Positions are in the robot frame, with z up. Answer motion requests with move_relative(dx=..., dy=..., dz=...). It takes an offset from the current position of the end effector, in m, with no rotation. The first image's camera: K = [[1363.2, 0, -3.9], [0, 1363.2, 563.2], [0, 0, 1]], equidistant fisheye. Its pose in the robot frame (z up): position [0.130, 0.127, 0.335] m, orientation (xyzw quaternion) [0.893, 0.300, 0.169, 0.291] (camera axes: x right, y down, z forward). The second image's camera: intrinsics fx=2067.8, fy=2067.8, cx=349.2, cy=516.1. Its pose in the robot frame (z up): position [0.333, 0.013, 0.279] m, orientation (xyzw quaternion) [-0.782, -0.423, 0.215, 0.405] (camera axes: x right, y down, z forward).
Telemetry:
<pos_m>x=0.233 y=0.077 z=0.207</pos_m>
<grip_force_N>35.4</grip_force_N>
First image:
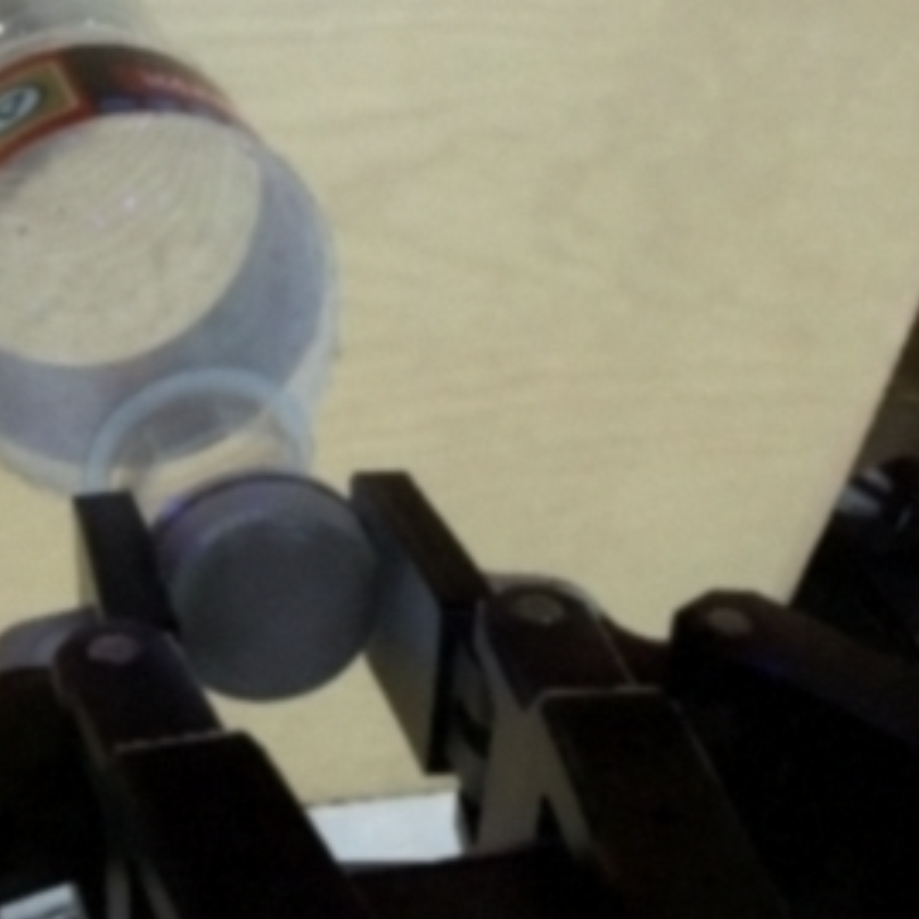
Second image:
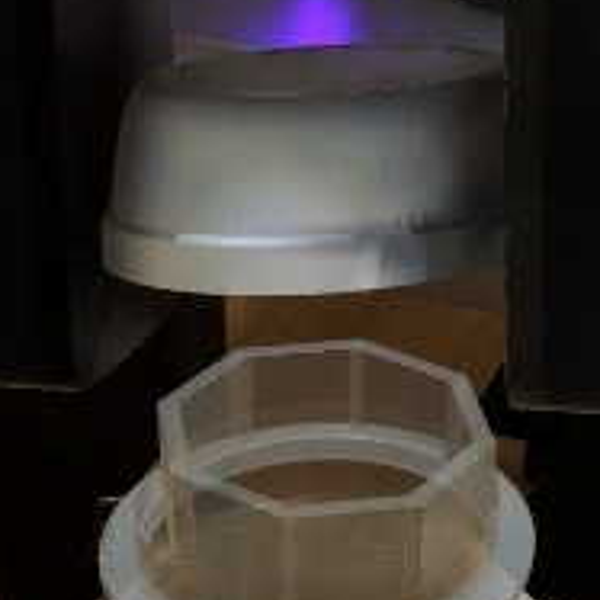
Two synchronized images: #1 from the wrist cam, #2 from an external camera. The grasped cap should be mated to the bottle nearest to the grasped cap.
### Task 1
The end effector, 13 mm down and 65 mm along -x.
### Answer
move_relative(dx=-0.065, dy=0.000, dz=-0.013)

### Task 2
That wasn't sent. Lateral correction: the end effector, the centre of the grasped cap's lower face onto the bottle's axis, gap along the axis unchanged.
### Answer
move_relative(dx=-0.001, dy=0.000, dz=0.000)

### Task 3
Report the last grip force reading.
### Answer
35.4 N
